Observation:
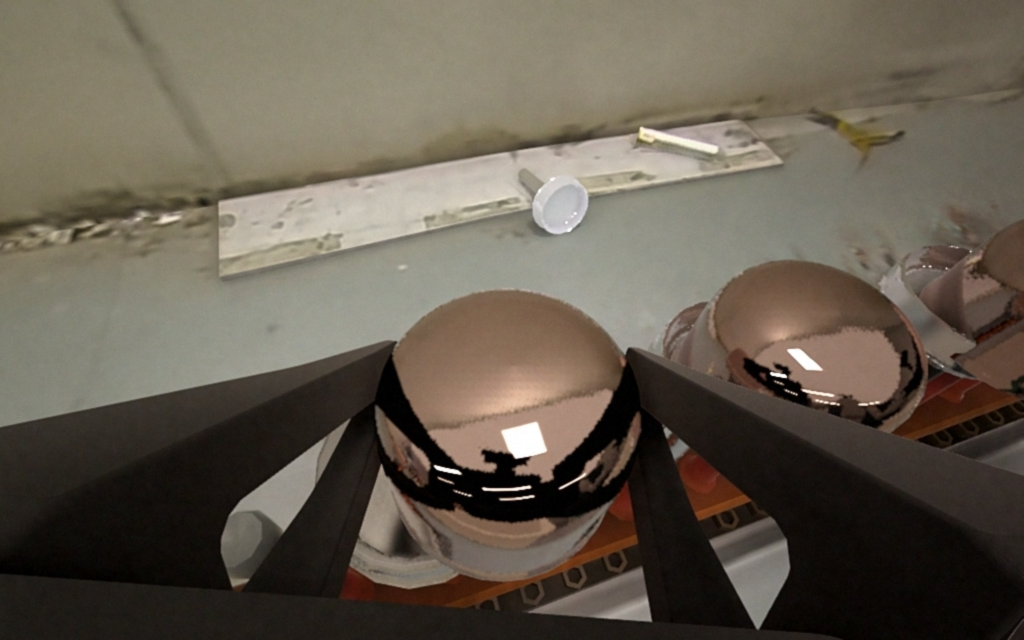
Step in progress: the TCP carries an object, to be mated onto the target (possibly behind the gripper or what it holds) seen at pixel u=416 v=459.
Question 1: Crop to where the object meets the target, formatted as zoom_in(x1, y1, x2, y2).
zoom_in(230, 80, 790, 640)
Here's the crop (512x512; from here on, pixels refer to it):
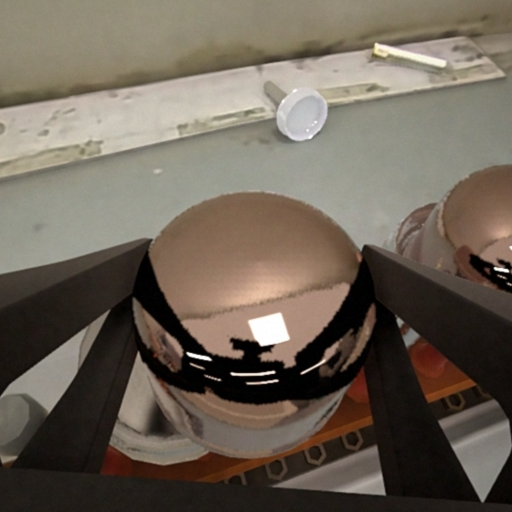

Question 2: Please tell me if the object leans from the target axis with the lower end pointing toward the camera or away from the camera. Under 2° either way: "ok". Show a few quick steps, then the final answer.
If it were straight, the object would be seen about 20° from end-on
It's seen about 21° from end-on
Its back end leans 21 - 20 = 1° away from the camera, so its lower end points toward the camera
So: ok

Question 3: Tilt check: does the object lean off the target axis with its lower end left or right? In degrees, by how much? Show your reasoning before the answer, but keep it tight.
Lower end at [249, 343]
30 mm back along its center line: [255, 293]
If it were straight, that would be at [253, 295]
The difference has a component of 2.2 px right
At about 4.54 px/mm, that's 2.2 / 4.54 = 0.5 mm
Its back end leans asin(0.5 / 30) = 1° that way, so its lower end points left
So: 1° left

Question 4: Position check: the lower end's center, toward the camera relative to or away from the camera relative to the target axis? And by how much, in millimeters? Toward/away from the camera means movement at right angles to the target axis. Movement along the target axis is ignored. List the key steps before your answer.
Lower end at [249, 343], target at [170, 347]
Gap along the axis ≈ 4.4 mm
Pushed straight on, it lands at [248, 348]
Its miss has a component of 14.8 px toward the camera
Scale that way ≈ 3.46 px/mm
Offset = 14.8 / 3.46 = 4.3 mm
So: 4.3 mm toward

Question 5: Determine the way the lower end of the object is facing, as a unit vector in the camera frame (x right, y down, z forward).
[-0.06, 0.61, 0.79]

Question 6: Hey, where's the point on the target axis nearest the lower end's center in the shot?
[168, 341]
